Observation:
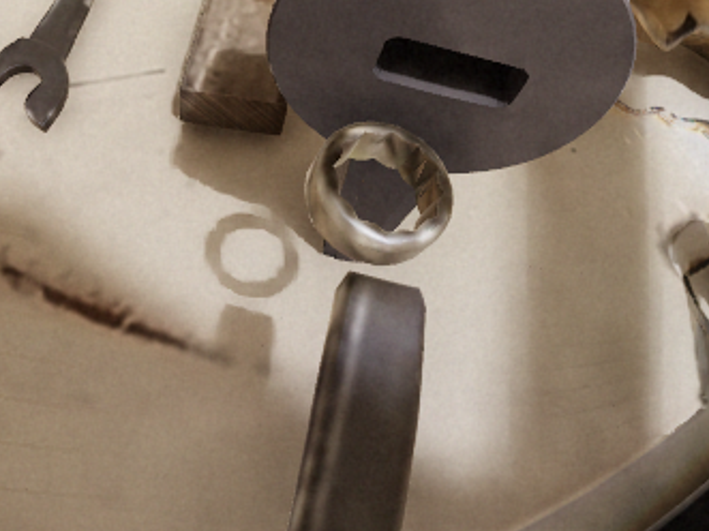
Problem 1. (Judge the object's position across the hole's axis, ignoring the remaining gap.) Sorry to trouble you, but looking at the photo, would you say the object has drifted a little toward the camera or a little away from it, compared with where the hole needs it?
away
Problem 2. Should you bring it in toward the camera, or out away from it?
In toward the camera
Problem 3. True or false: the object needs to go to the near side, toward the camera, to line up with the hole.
True
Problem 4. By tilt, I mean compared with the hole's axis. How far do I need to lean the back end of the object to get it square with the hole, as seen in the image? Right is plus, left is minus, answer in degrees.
5°
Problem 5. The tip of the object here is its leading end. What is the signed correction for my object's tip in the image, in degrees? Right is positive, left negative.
-5°
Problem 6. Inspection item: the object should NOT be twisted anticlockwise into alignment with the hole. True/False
False
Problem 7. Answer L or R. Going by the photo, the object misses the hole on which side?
L
